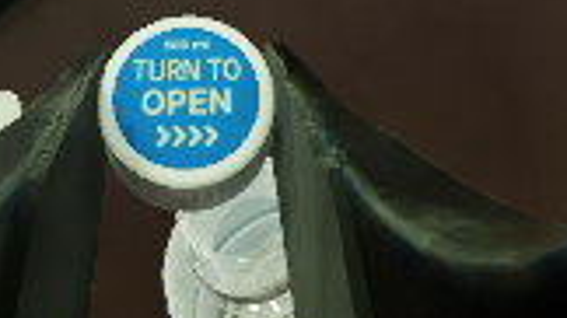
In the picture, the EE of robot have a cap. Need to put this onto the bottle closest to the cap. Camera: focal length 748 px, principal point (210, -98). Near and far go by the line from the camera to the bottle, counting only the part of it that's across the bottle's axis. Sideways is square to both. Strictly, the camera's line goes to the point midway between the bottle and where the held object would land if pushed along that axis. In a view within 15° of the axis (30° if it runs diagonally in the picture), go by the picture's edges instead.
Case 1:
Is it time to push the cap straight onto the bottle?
Not yet. Swing the cap's back end 8° left and 15° farther from the camera, pivoting on its lower end. Shift the cap 1.6 mm closer to the camera. Then guide it straight on.
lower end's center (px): (188, 123)
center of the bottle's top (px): (232, 201)
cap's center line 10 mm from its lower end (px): (187, 104)
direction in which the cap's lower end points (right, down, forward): [0.00, 0.57, 0.82]
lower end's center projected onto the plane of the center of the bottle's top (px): (229, 194)
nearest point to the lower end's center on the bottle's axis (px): (191, 130)
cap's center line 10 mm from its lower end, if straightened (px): (173, 97)
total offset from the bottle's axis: 1.6 mm
